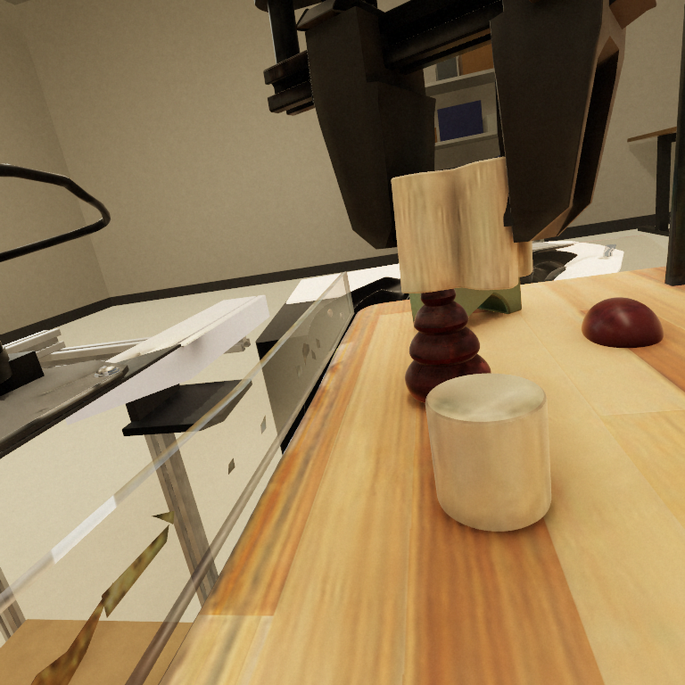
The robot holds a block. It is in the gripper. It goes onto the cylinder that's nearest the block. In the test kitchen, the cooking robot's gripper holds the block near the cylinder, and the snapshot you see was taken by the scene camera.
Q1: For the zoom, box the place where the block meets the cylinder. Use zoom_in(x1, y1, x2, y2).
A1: zoom_in(290, 100, 650, 460)
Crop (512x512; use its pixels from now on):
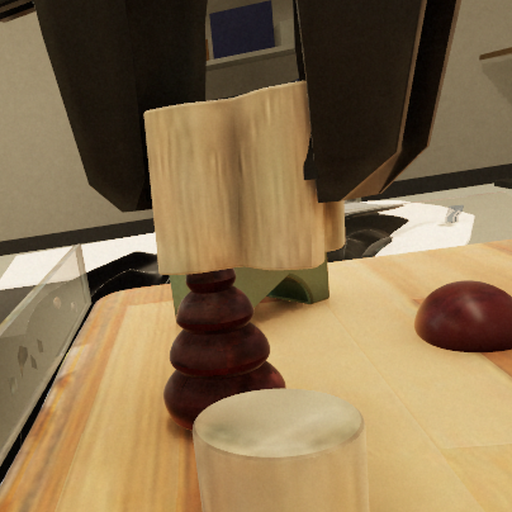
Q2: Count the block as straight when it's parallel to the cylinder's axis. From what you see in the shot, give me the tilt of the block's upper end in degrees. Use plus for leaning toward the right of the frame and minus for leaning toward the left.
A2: 2°
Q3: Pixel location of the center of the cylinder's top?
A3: [274, 418]
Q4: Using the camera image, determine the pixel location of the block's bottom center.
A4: [255, 259]
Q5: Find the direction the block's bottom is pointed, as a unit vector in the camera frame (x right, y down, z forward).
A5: [0.13, 0.96, 0.23]
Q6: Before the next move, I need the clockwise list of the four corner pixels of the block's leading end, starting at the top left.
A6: [155, 276], [210, 252], [347, 244], [317, 269]
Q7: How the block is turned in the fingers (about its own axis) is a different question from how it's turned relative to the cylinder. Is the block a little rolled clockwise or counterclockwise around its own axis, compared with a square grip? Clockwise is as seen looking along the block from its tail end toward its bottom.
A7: Counterclockwise
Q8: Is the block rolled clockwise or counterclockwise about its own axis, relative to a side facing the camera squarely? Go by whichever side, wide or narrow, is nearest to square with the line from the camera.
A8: Clockwise
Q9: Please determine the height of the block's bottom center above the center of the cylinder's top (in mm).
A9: 29
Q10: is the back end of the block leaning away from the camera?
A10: yes
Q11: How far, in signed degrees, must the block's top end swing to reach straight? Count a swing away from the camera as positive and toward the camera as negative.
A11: -4°
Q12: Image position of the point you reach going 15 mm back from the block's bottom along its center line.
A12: [249, 163]
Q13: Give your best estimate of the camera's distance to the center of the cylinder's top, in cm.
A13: 12.0 cm
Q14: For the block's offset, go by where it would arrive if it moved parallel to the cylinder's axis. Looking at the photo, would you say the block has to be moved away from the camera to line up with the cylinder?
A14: Yes
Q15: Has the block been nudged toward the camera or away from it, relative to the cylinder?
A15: Toward it
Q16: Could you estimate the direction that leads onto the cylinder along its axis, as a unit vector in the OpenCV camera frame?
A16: [0.17, 0.94, 0.29]
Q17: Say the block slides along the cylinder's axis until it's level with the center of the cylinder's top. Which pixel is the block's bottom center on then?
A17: [269, 421]
